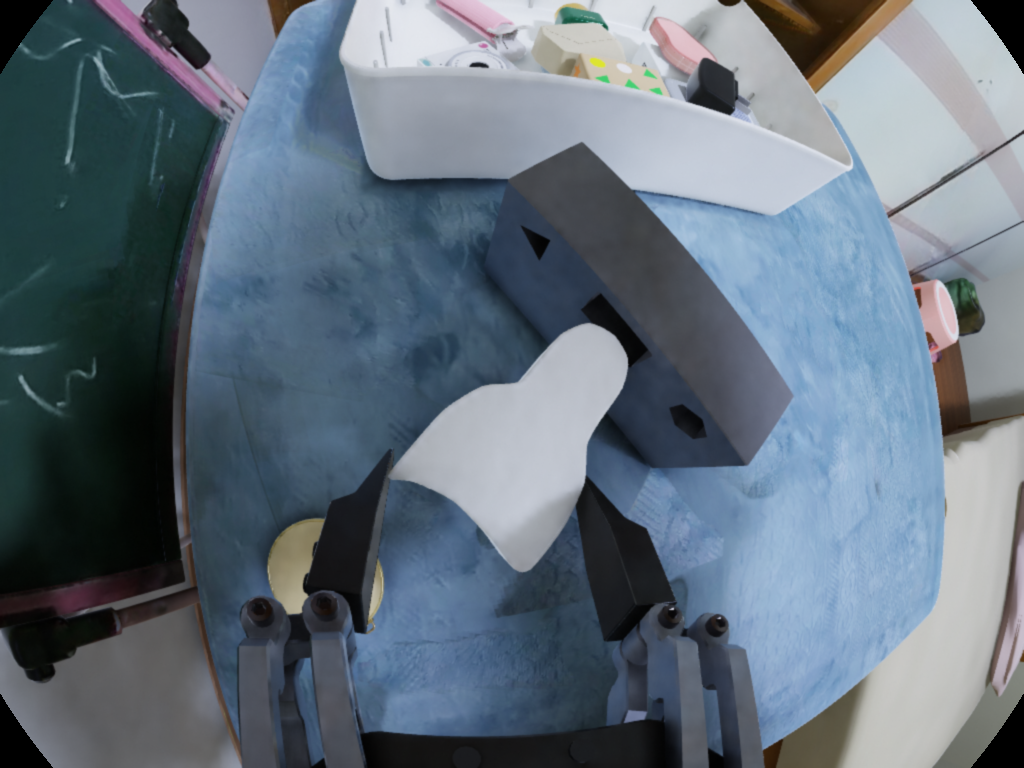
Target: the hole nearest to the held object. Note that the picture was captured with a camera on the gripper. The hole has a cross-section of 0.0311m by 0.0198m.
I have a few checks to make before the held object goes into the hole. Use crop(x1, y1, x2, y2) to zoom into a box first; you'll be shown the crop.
crop(410, 190, 780, 560)
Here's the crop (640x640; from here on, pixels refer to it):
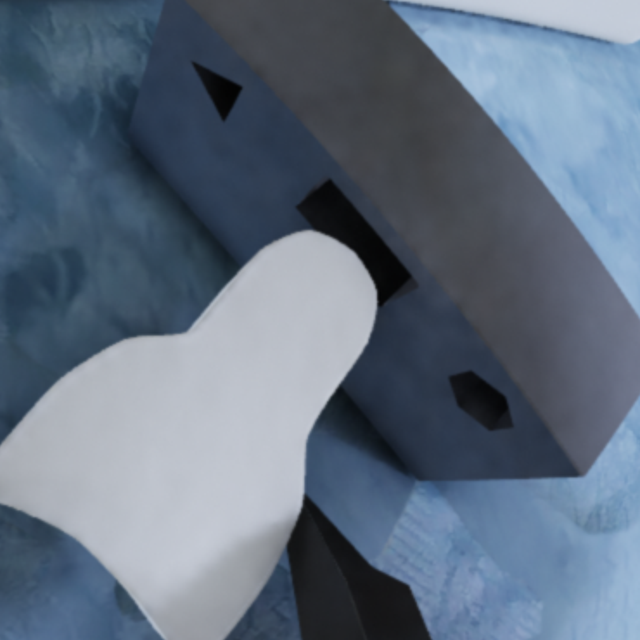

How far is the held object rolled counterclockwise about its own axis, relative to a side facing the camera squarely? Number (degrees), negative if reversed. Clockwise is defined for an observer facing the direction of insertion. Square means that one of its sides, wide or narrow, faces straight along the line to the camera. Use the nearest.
-7

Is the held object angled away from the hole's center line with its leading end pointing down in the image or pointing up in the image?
up

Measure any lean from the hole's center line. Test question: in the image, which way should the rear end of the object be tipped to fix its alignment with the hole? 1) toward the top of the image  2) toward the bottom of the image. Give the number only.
1

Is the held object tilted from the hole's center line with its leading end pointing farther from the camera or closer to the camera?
farther

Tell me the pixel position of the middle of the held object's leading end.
(336, 262)

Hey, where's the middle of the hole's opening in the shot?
(355, 244)

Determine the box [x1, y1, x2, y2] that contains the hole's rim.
[294, 173, 420, 307]

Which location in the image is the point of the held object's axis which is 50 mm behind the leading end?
(193, 437)

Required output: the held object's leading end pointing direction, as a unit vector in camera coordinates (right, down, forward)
[0.63, -0.72, 0.30]

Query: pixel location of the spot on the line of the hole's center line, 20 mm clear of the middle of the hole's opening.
(294, 298)

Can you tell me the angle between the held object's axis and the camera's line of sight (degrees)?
60°

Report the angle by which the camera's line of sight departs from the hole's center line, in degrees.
59°

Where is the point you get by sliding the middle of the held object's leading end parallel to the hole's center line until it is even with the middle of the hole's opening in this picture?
(356, 244)

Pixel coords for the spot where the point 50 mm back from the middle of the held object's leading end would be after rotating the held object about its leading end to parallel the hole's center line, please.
(165, 411)
